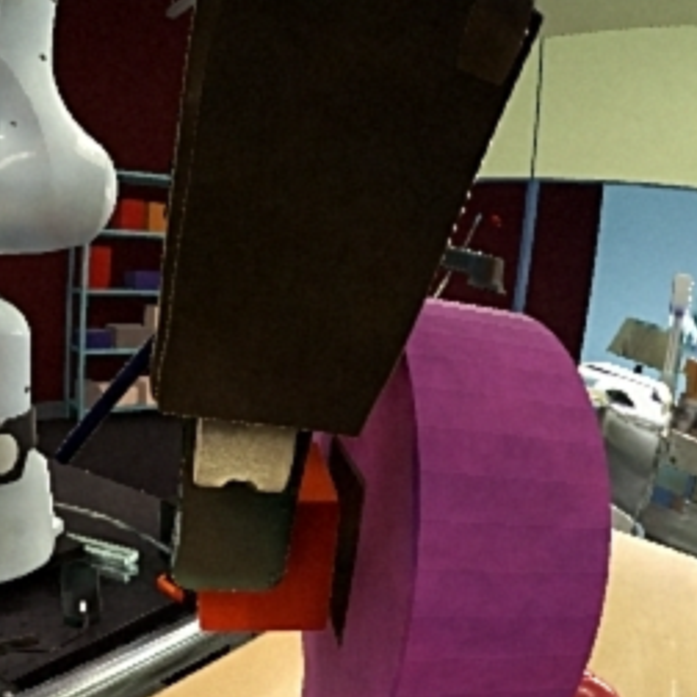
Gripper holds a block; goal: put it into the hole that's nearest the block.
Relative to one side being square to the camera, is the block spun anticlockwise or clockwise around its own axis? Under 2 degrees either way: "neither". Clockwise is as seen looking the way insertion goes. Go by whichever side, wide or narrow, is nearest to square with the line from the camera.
clockwise
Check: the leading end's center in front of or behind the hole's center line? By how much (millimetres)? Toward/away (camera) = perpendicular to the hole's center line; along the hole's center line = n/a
Hard to tell from this view: somewhere between 3.0 mm in front and 10.0 mm behind. I'd look again from closer, or from another side.
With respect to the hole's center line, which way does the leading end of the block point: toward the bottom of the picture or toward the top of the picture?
up
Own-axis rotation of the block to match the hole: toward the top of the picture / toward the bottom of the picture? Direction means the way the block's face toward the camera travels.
up
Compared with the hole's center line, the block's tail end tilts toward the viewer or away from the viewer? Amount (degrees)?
away, 2 degrees
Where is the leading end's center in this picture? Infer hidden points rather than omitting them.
(323,532)
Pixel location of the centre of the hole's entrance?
(336,532)
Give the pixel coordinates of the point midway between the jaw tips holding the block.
(228,532)
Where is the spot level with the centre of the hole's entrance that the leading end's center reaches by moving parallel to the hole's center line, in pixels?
(334,532)
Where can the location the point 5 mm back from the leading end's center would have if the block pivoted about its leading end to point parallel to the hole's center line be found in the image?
(301,531)
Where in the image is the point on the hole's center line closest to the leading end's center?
(325,531)
